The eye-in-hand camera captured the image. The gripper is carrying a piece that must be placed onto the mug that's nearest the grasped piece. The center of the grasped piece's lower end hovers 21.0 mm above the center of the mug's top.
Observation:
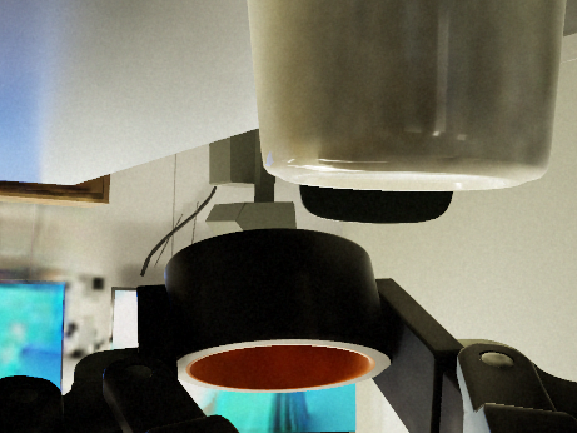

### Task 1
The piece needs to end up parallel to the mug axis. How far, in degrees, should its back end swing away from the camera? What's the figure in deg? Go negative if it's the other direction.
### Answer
23
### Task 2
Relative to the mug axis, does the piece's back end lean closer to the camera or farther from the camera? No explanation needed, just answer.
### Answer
closer
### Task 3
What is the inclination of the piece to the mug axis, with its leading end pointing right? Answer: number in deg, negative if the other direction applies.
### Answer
-8
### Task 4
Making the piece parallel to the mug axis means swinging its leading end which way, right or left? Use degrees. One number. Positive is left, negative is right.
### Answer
-8
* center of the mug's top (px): [395, 182]
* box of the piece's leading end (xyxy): [164, 226, 370, 301]
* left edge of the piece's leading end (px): [166, 275]
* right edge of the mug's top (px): [529, 185]
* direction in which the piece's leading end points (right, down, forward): [0.01, -0.84, 0.54]
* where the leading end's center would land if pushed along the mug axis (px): [267, 178]
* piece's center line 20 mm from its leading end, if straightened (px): [263, 357]
